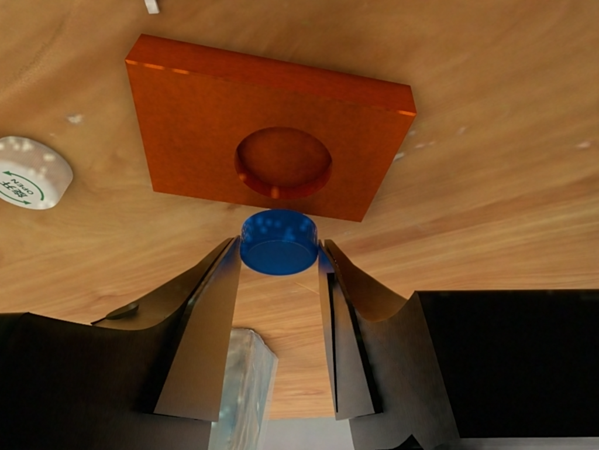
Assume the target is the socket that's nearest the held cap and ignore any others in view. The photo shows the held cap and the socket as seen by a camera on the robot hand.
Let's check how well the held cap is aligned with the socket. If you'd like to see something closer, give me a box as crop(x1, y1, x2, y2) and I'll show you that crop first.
crop(190, 60, 420, 290)
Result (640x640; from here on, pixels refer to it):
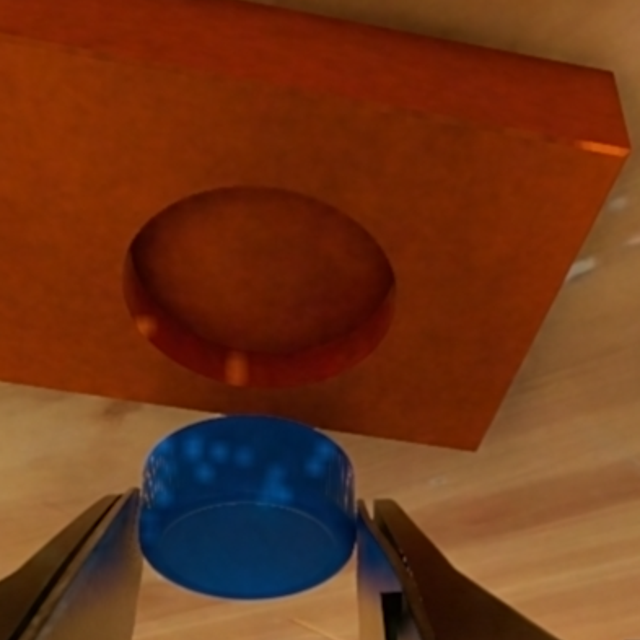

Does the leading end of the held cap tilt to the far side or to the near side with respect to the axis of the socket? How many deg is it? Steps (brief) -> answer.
If it were straight, the held cap would be seen about 54° from end-on
It's seen about 55° from end-on
Its back end leans 55 - 54 = 1° to the far side, so its leading end points to the near side
So: Near side, 1°

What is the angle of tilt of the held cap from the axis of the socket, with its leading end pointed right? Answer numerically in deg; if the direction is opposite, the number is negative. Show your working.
Leading end at (248, 480)
10 mm back along its center line: (247, 540)
If it were straight, that would be at (242, 539)
The difference has a component of 5.1 px right
At about 7.29 px/mm, that's 5.1 / 7.29 = 0.7 mm
Its back end leans asin(0.7 / 10) = 4° that way, so its leading end points left
So: -4

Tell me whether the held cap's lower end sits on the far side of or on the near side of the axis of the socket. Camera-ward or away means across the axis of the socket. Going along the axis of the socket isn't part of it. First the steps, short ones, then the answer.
Leading end at (248, 480), socket at (259, 298)
Gap along the axis ≈ 12.5 mm
Pushed straight in, it lands at (255, 413)
Its miss has a component of 115.0 px to the far side
Scale that way ≈ 4.8 px/mm
Offset = 115.0 / 4.8 = 24.0 mm
So: Far side

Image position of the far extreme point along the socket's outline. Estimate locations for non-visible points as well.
(250, 387)

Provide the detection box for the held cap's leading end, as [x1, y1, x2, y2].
[141, 413, 354, 537]

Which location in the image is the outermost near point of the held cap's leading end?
(256, 414)

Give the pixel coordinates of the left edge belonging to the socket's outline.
(121, 282)

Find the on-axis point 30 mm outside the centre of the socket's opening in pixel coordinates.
(239, 482)

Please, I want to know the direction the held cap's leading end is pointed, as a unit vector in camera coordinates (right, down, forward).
[-0.02, -0.80, 0.60]
